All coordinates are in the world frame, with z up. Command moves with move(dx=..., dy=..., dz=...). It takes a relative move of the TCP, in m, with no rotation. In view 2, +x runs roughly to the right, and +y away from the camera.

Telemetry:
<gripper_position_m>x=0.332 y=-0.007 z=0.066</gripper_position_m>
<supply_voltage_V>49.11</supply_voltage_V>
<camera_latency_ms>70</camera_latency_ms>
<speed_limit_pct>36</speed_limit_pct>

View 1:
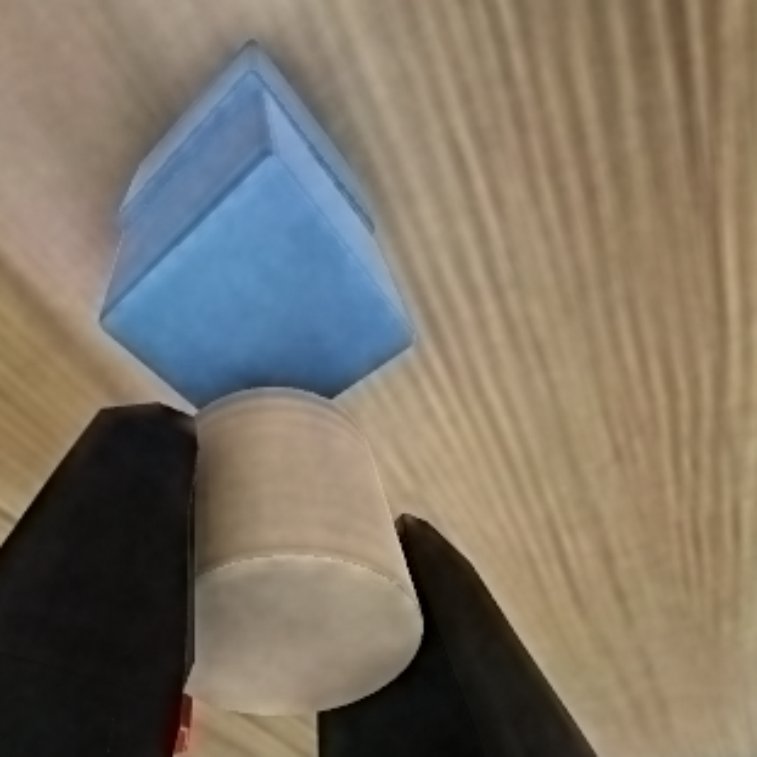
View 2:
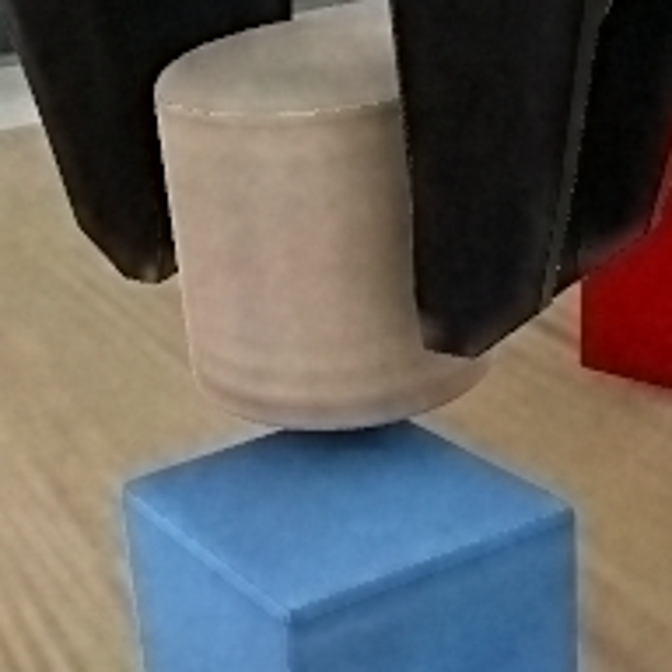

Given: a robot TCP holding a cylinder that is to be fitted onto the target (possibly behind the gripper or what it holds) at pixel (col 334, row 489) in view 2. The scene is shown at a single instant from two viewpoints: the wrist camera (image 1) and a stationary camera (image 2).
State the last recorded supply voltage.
49.11 V
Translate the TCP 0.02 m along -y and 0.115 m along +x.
move(dx=0.115, dy=-0.020, dz=0.000)
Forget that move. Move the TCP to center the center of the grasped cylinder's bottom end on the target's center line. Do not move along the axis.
move(dx=-0.003, dy=-0.019, dz=0.000)
